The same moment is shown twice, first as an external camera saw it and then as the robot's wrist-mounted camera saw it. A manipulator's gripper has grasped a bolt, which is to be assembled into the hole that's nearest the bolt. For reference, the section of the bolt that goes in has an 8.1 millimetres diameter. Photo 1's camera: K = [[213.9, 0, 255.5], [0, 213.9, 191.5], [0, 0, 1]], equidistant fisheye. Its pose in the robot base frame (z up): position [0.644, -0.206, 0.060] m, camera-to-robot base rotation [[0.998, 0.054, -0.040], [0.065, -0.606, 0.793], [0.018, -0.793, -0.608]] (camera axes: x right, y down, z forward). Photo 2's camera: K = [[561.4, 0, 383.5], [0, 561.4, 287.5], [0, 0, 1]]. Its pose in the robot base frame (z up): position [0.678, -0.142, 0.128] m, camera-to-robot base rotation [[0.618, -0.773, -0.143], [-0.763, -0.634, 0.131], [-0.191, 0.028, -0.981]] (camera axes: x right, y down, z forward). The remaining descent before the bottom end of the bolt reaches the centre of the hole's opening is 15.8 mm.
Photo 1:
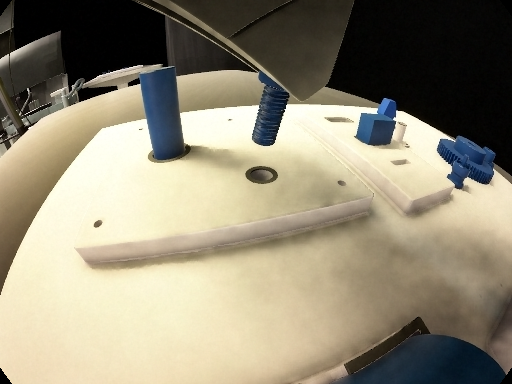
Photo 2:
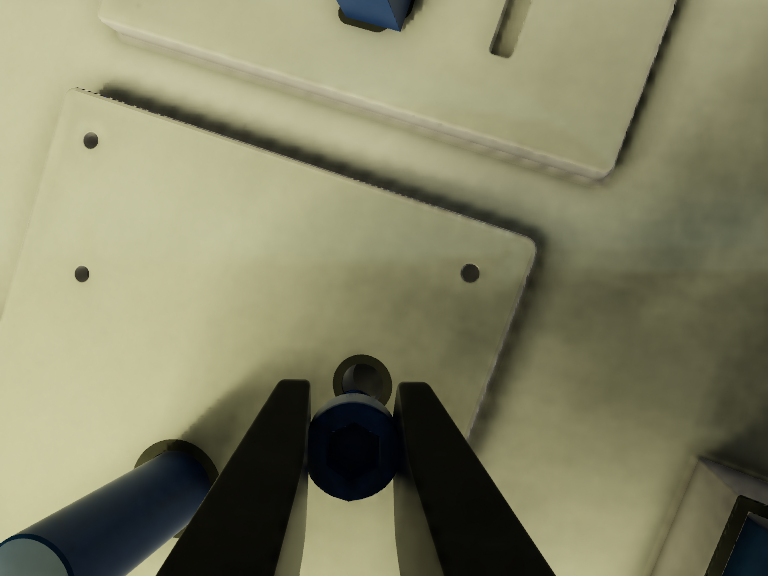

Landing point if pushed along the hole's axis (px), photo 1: x=261, y=178
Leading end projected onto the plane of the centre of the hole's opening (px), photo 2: x=372, y=393
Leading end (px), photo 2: x=354, y=412
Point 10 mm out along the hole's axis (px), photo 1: x=262, y=151
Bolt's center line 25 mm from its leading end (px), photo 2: x=352, y=445
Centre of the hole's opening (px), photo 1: x=261, y=174
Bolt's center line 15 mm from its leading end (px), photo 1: x=274, y=99
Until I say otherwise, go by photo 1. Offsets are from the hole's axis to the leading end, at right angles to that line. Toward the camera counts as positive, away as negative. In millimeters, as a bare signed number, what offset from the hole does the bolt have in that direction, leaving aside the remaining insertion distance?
3
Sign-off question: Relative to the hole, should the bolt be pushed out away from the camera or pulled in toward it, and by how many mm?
Out away from the camera, 3 mm
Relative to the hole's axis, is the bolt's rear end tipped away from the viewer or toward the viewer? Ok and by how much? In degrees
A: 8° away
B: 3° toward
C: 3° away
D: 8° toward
D
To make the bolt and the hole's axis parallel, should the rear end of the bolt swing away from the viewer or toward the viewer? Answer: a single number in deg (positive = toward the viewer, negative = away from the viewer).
-8
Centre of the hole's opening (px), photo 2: x=362, y=384
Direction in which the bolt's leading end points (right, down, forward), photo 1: [-0.21, 0.67, 0.71]
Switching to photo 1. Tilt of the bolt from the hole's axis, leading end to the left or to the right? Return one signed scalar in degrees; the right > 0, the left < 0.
-12
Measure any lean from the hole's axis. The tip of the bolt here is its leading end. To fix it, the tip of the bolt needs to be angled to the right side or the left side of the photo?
It needs to be angled to the right side.
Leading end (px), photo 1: x=263, y=139
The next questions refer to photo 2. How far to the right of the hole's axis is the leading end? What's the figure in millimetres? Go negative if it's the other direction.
2
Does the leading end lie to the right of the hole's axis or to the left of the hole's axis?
Right
